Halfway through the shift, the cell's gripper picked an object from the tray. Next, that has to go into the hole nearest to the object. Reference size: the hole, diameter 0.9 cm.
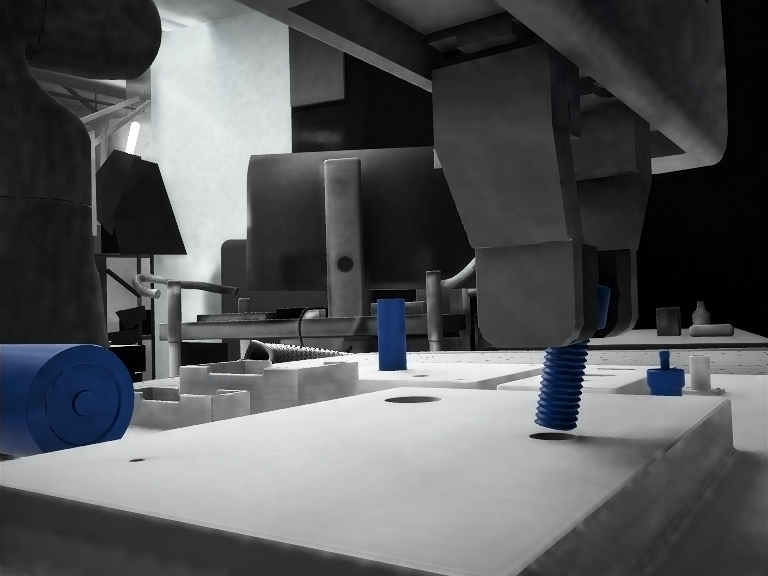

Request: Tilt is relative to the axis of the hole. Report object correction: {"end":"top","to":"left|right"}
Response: {"end":"top","to":"left"}
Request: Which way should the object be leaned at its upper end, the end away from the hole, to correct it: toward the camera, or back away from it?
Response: Back away from it
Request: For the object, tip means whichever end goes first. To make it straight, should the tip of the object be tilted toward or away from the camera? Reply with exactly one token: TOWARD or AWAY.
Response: TOWARD
